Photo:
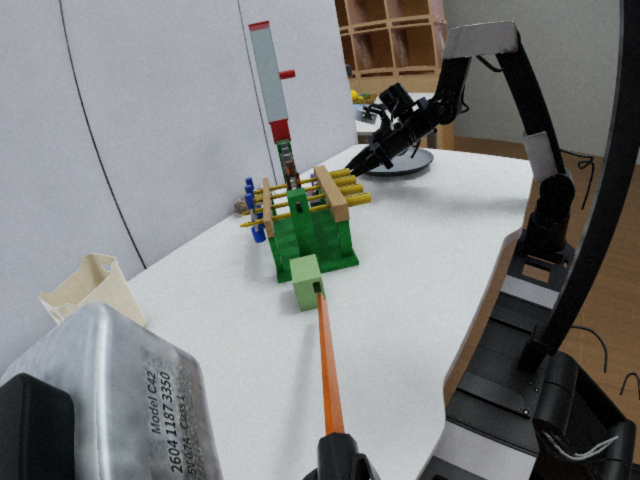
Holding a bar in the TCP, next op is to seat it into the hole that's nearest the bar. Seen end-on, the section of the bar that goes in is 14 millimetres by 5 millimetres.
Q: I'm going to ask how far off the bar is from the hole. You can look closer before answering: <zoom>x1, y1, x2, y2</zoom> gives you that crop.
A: <zoom>270, 260, 370, 360</zoom>
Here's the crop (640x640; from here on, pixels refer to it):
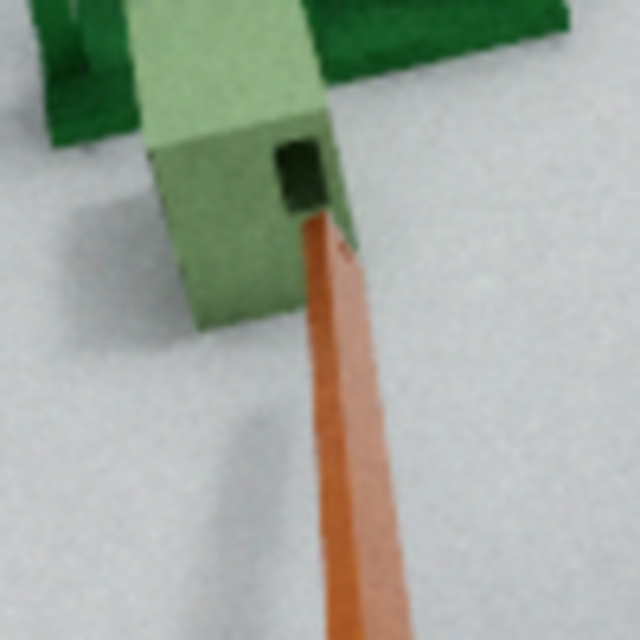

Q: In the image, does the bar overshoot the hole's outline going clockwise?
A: No.

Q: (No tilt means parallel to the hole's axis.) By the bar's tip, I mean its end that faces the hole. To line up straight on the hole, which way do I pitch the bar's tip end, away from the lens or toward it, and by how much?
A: Toward the lens, 21°

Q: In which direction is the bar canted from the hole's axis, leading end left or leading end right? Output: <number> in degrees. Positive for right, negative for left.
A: 3

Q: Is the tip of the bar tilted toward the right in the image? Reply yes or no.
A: yes

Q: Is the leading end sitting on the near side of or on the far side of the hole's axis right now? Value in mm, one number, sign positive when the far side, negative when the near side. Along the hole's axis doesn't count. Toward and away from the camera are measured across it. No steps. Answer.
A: -1.6
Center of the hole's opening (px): (301, 176)
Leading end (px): (330, 223)
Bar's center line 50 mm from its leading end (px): (339, 315)
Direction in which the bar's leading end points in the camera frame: [-0.03, -0.16, 0.99]
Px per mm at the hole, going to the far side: 3.9
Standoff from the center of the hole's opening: 18.6 mm
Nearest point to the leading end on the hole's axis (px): (315, 233)
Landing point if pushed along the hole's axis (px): (316, 166)
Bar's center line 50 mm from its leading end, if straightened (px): (374, 398)
